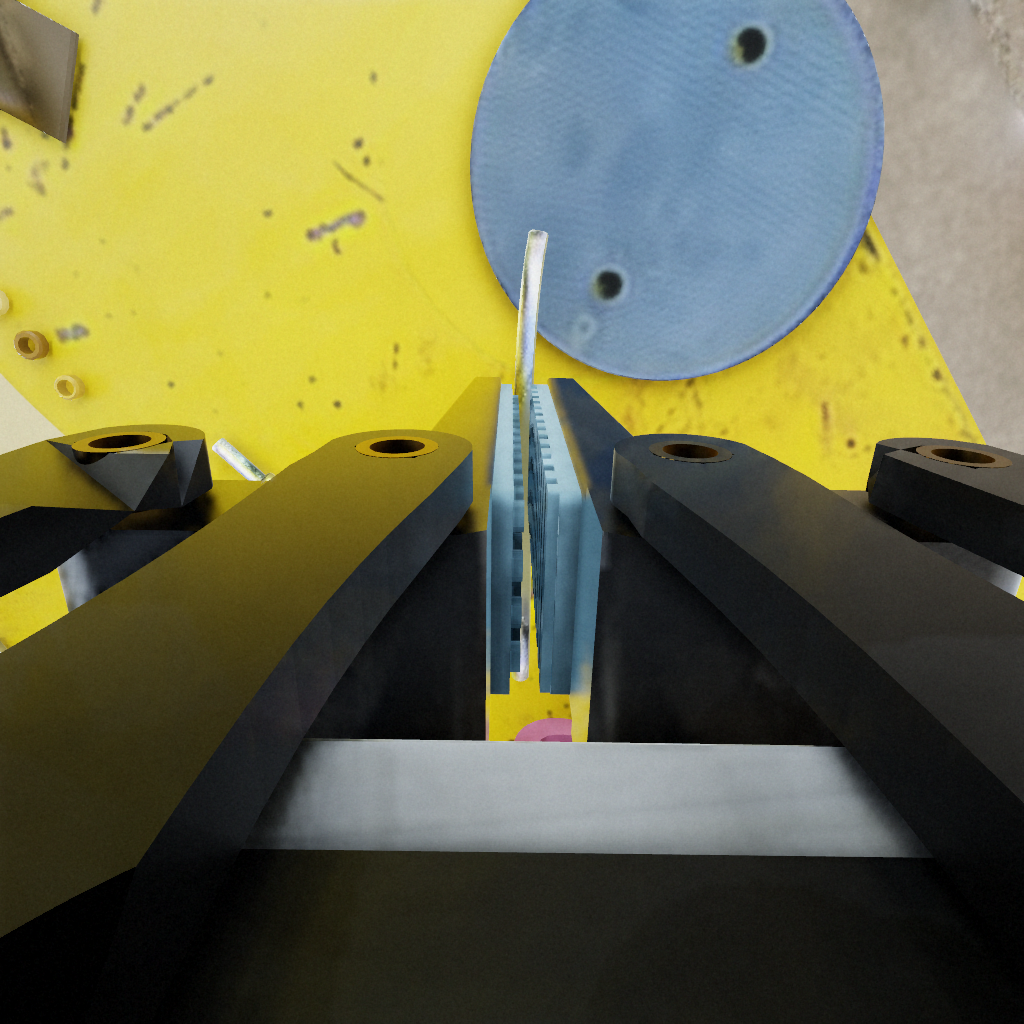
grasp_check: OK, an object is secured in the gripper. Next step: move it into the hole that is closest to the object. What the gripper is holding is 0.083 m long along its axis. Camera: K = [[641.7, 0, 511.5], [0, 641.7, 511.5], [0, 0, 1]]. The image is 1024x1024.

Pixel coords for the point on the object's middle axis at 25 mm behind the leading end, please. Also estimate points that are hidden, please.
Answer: [524, 559]

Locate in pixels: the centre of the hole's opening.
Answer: [561, 746]

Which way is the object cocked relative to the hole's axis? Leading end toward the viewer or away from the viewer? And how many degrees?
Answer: Toward, 3°

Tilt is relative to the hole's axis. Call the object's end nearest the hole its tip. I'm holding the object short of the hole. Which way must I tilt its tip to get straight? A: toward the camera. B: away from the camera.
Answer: B

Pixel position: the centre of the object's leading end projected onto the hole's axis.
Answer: [565, 692]

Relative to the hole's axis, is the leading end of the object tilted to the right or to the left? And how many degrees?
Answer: Right, 1°

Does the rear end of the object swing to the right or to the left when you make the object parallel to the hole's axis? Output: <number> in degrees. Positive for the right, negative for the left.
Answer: 1

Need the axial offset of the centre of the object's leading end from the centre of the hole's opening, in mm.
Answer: 12.6 mm

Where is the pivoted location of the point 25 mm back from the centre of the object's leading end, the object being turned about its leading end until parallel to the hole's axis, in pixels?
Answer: [525, 561]

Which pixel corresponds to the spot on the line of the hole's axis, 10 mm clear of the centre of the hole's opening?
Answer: [564, 703]

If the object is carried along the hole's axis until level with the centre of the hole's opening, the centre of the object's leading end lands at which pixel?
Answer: [517, 731]

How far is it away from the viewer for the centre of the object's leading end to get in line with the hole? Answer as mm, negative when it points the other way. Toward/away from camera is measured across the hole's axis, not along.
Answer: -3.7

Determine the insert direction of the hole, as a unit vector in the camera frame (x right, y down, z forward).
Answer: [-0.04, 0.95, 0.30]

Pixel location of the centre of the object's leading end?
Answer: [520, 677]

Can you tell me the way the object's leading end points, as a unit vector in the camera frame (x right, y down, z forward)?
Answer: [-0.03, 0.97, 0.26]

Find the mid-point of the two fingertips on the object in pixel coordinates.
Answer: [523, 446]
